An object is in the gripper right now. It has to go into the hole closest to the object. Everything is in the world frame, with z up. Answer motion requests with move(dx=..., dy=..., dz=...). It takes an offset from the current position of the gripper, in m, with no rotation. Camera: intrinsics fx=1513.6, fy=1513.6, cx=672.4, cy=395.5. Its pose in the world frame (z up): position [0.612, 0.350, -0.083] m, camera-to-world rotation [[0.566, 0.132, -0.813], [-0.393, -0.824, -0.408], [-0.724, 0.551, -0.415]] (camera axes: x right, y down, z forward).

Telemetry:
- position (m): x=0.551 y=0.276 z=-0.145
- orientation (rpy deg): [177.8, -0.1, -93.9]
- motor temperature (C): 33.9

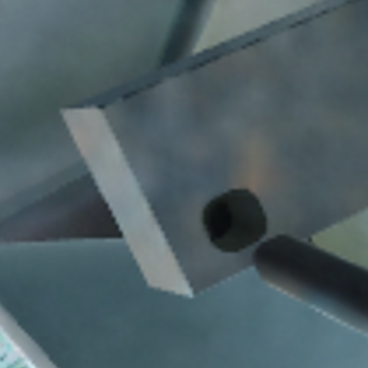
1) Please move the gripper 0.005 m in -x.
move(dx=-0.005, dy=0.000, dz=0.000)
